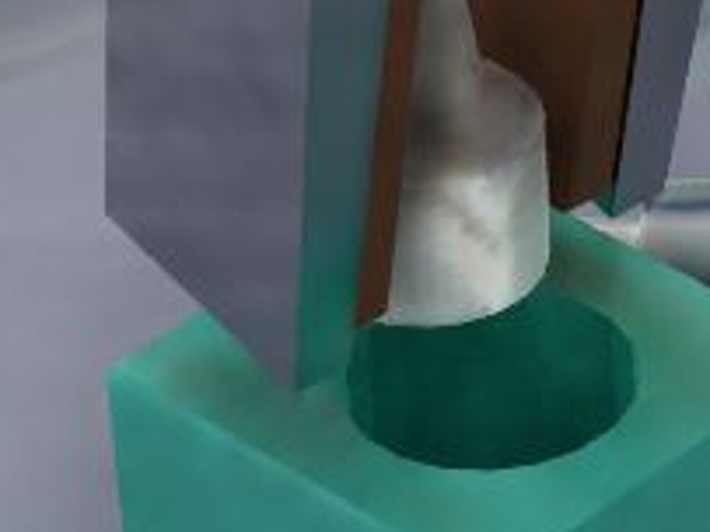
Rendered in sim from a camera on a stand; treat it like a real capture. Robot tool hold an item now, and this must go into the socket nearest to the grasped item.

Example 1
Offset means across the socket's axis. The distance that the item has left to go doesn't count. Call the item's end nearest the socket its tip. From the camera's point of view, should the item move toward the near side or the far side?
Toward the near side.

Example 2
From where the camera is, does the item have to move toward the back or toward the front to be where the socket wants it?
front

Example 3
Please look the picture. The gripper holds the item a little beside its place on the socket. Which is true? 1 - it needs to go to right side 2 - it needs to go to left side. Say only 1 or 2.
1

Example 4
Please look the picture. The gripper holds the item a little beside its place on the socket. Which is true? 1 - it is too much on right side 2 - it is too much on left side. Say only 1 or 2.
2
